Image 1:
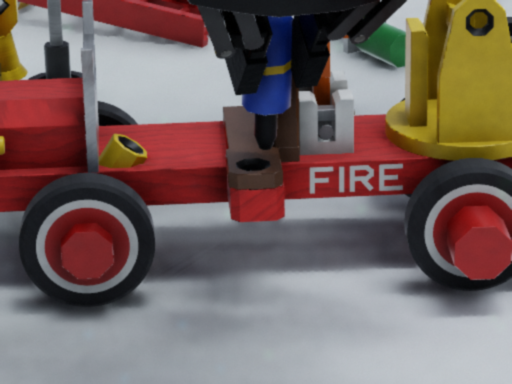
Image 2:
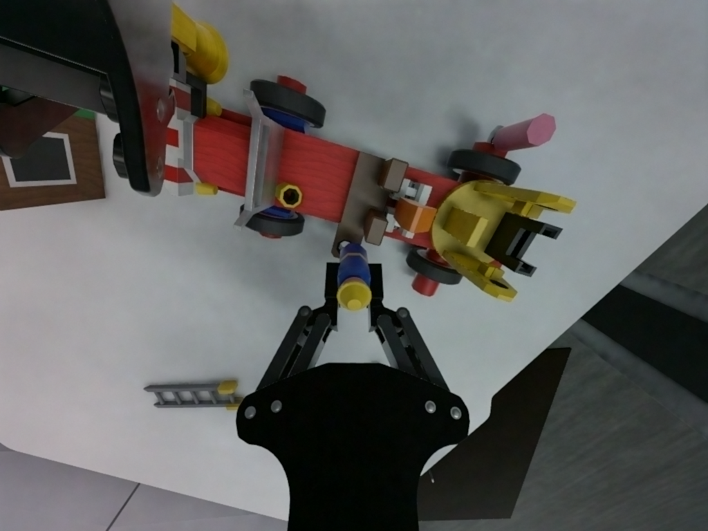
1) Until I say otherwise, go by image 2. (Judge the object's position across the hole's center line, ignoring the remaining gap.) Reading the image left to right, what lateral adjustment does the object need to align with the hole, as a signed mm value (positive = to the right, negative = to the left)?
-5.5 mm
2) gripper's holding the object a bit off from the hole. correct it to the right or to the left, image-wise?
to the left
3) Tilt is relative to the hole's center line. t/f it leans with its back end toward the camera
false
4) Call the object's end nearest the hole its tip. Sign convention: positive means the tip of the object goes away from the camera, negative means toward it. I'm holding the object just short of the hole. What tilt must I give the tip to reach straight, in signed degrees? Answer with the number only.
3
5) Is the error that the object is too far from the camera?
No
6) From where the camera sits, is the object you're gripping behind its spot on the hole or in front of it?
In front
